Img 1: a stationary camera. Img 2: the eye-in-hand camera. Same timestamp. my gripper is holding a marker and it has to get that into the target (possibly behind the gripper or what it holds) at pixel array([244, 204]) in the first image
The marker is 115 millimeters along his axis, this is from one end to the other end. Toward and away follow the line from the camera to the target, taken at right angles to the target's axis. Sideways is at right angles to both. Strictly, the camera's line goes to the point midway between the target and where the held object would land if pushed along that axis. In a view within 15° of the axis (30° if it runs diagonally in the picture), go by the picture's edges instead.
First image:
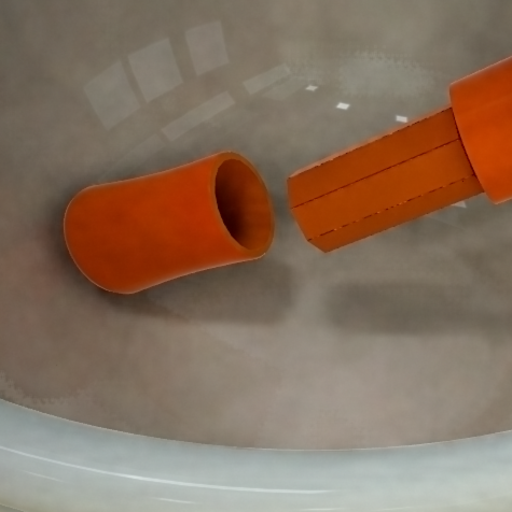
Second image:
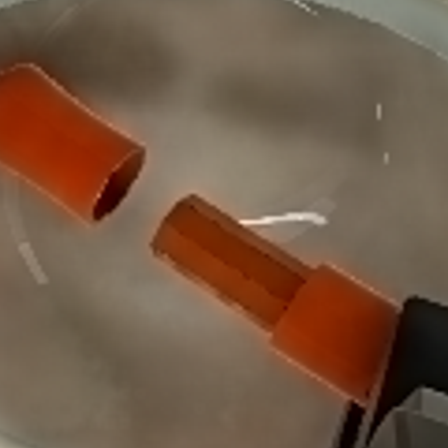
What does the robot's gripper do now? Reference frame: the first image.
Swing the marker's tail end 7° down in the image, pivoting on its leading end. Move the marker 4 mm up in the image and 1 mm away from the camera. Then slide it straight in.
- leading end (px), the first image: (311, 211)
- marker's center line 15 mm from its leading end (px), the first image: (398, 175)
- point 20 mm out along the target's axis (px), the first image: (357, 174)
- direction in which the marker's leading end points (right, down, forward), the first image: [-0.90, 0.31, 0.31]
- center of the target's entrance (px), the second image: (118, 186)
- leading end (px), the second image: (173, 224)
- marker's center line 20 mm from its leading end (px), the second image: (264, 284)
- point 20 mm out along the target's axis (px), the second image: (210, 247)
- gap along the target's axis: 12 mm
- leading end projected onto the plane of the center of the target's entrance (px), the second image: (122, 189)
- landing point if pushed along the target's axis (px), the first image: (248, 228)
